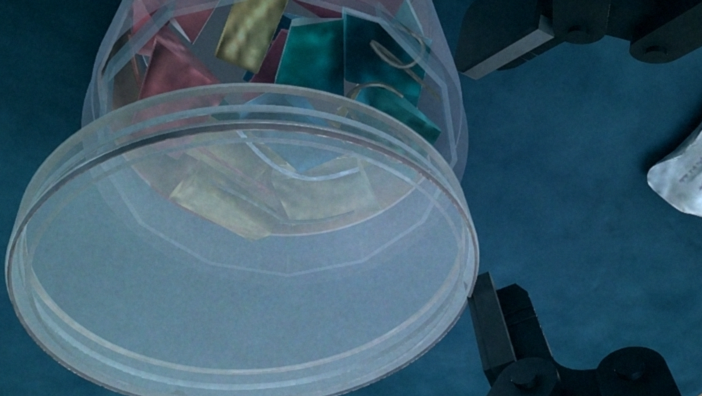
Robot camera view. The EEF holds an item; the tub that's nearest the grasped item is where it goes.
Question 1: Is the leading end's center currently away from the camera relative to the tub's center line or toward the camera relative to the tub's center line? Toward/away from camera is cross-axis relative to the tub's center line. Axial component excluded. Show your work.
Leading end at (258, 259), tub at (283, 160)
Gap along the axis ≈ 29.8 mm
Pushed straight on, it lands at (263, 176)
Its miss has a component of 17.3 px away from the camera
Scale that way ≈ 2.95 px/mm
Offset = 17.3 / 2.95 = 5.9 mm
Final answer: away
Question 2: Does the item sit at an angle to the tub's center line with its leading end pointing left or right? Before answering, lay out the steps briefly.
Leading end at (258, 259)
10 mm back along its center line: (258, 294)
If it were straight, that would be at (255, 293)
The difference has a component of 3.2 px right
At about 4.59 px/mm, that's 3.2 / 4.59 = 0.7 mm
Its back end leans asin(0.7 / 10) = 4° that way, so its leading end points left
Final answer: left
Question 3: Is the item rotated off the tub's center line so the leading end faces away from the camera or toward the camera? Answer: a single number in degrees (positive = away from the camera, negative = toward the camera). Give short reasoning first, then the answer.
If it were straight, the item would be seen about 48° from end-on
It's seen about 50° from end-on
Its back end leans 50 - 48 = 2° away from the camera, so its leading end points toward the camera
Final answer: -2
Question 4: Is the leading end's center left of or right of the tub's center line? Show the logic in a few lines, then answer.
Leading end at (258, 259), tub at (283, 160)
Gap along the axis ≈ 29.8 mm
Pushed straight on, it lands at (263, 176)
Its miss has a component of 18.7 px left
Scale that way ≈ 3.88 px/mm
Offset = 18.7 / 3.88 = 4.8 mm
Final answer: left
